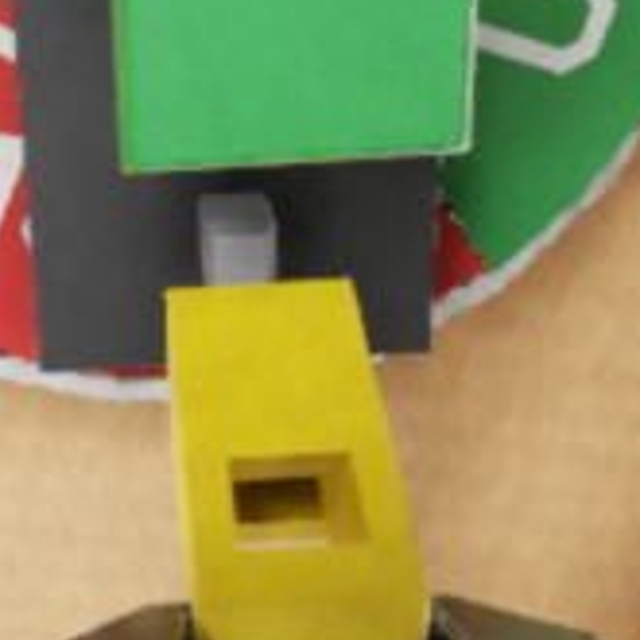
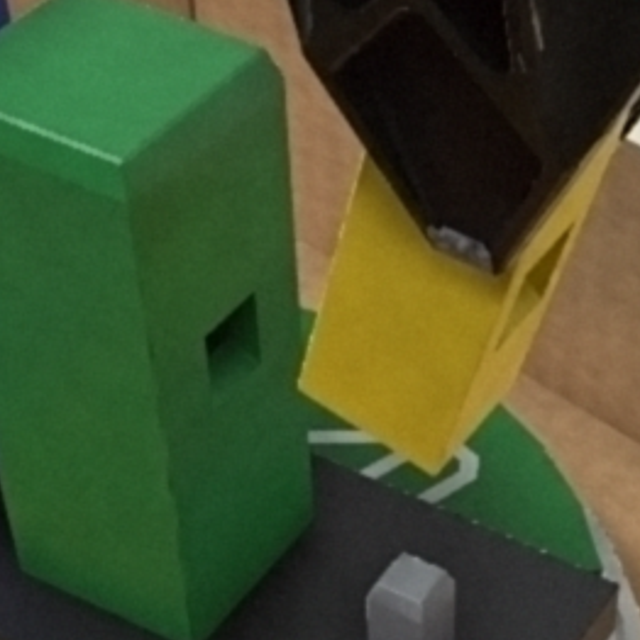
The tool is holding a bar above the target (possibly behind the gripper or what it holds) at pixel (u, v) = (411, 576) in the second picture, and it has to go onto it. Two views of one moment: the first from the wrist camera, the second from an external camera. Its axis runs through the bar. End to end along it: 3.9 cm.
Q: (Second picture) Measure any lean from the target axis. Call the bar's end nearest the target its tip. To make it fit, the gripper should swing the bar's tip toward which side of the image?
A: Right
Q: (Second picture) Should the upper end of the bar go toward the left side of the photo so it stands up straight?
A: Yes
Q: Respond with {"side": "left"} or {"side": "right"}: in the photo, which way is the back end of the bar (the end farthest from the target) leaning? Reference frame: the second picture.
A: {"side": "right"}
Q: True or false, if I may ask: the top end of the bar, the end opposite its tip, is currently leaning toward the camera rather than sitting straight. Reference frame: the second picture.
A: True
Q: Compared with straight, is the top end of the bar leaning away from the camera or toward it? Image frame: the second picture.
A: Toward
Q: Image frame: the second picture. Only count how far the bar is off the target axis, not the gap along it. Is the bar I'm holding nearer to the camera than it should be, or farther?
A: It's nearer than it should be.
